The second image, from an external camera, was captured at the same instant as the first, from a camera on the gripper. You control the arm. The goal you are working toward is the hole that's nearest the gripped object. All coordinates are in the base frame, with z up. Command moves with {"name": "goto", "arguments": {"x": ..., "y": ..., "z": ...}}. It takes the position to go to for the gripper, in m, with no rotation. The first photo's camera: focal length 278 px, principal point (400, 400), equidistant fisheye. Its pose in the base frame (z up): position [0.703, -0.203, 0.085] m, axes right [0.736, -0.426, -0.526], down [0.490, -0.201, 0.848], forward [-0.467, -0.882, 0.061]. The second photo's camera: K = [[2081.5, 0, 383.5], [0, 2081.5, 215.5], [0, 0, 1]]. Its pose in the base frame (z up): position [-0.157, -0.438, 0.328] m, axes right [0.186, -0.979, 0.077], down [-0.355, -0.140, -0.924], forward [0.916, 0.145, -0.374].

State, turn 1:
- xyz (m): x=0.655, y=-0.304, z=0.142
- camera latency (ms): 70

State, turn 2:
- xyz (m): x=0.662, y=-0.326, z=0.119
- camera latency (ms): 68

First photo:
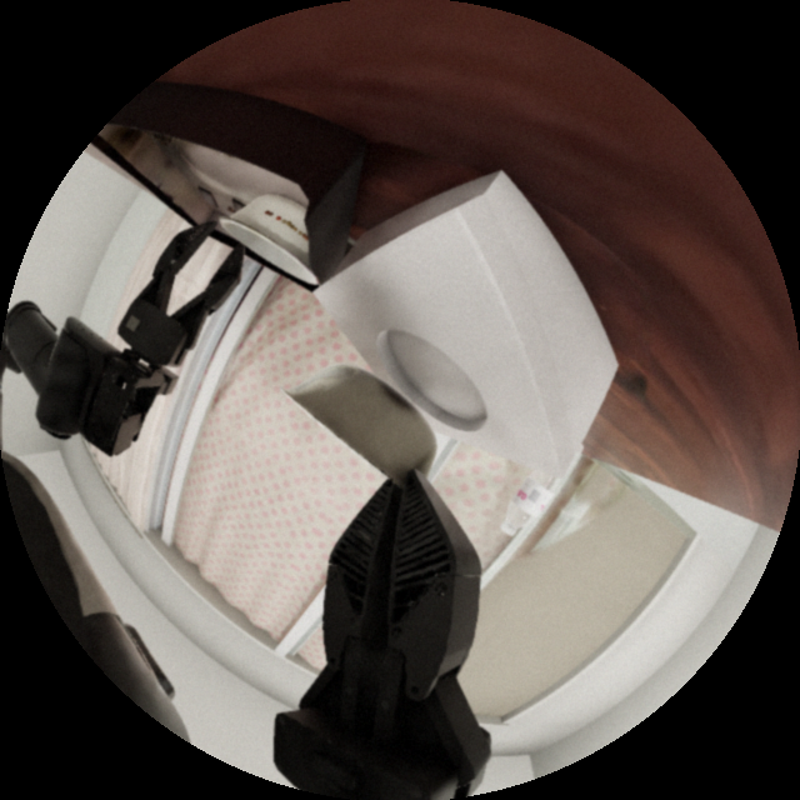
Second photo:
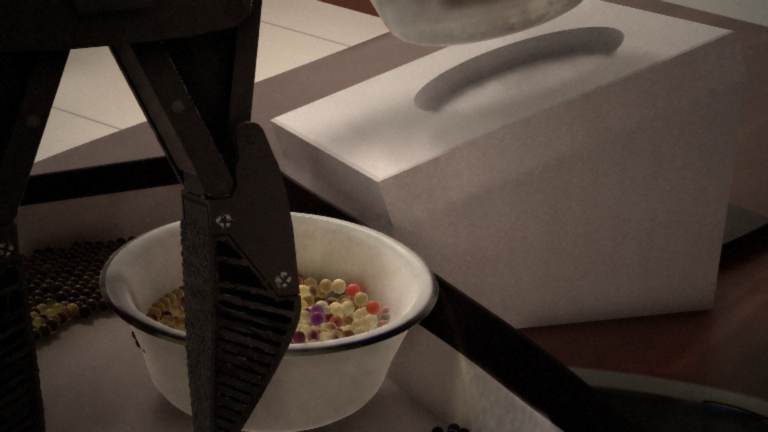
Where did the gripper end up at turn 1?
x=0.655, y=-0.304, z=0.142
